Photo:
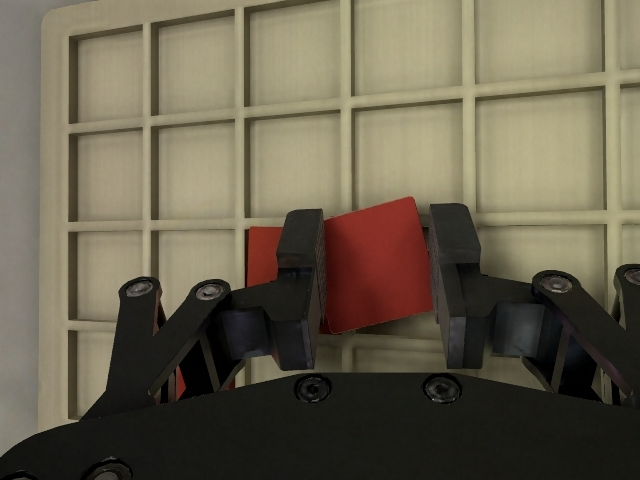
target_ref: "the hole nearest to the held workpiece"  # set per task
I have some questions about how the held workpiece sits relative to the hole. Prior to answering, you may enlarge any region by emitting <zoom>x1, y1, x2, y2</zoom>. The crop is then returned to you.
<zoom>280, 90, 550, 360</zoom>
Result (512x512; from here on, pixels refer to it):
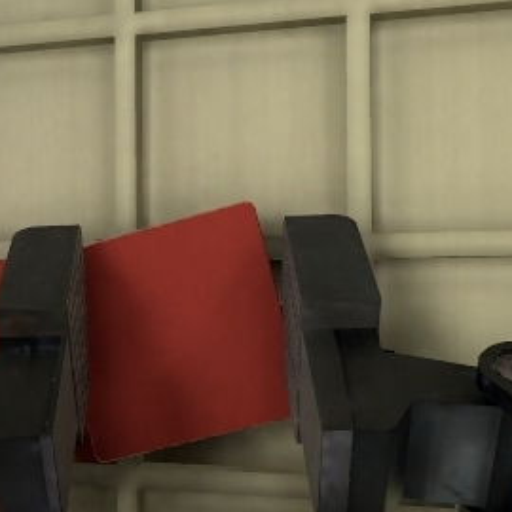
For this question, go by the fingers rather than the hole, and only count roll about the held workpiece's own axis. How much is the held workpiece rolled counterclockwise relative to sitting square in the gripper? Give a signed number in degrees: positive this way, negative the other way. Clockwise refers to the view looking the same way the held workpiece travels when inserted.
+13
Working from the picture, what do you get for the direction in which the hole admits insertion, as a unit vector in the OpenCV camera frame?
[0.32, 0.01, 0.95]
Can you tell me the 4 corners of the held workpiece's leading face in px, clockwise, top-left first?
[43, 256], [251, 198], [305, 405], [100, 455]
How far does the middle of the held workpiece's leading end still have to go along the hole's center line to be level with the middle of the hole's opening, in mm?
Can't tell exactly from nearly end-on: probably 0 to 9 mm. A look from the side would help.
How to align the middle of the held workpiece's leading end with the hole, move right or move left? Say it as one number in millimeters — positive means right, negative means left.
+7
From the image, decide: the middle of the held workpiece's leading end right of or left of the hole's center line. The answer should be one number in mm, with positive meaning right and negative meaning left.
-7
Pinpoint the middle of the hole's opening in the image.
[239, 365]
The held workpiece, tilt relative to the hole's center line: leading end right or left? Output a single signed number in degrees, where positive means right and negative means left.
-12
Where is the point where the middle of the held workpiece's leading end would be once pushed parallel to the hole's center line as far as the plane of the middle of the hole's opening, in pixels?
[185, 328]
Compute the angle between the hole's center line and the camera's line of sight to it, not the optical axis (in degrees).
10 degrees
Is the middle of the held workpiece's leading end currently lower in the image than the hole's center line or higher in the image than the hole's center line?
Higher
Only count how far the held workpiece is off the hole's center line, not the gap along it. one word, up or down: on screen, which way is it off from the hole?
up
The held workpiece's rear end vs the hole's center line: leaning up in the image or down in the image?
Down
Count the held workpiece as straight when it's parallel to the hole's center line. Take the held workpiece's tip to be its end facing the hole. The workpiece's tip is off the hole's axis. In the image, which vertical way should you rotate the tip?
Down
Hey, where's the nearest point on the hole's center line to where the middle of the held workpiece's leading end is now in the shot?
[230, 369]
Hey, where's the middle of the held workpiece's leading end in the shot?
[174, 330]
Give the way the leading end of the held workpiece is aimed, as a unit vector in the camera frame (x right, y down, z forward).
[0.11, -0.12, 0.99]
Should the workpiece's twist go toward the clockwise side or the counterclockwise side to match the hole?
clockwise
